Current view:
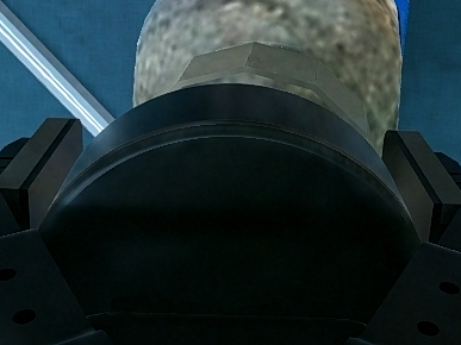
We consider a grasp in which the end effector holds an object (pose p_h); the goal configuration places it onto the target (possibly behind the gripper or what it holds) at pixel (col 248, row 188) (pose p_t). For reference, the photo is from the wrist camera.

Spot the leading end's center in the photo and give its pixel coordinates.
(230, 244)
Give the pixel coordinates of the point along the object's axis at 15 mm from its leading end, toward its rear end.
(228, 295)
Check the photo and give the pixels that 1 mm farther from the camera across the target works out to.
3.9
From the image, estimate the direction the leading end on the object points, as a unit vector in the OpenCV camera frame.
[-0.02, -0.29, 0.96]
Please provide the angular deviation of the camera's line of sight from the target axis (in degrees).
31°
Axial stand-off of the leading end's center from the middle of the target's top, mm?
25.3 mm
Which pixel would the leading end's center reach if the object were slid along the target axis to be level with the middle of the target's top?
(247, 178)
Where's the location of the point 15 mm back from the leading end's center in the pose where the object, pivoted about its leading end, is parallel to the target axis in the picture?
(216, 298)
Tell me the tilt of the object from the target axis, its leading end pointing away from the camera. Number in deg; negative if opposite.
4
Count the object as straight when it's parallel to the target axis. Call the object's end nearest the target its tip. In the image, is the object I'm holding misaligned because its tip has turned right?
No
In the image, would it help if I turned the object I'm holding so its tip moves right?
Yes
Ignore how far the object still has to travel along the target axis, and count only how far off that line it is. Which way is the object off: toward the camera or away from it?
Toward the camera, 2.4 mm.
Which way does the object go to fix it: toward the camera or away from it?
Away from the camera, 2.4 mm.
